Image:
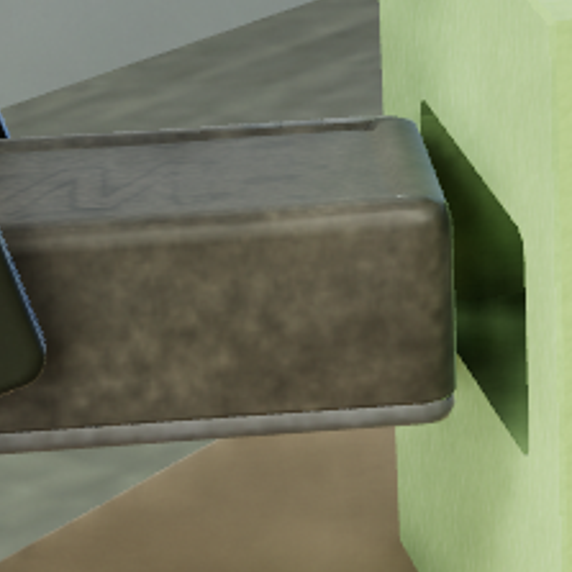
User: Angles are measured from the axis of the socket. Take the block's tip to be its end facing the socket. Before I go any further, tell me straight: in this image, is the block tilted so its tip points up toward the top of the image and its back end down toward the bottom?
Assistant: No

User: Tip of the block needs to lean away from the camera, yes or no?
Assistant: Yes

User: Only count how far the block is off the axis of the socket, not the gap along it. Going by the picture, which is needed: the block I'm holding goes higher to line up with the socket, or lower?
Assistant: lower

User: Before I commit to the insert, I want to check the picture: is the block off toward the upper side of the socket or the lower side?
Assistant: It's off toward the upper side in the picture.

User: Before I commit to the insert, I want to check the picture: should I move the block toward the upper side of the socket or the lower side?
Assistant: Move it toward the lower side in the picture.
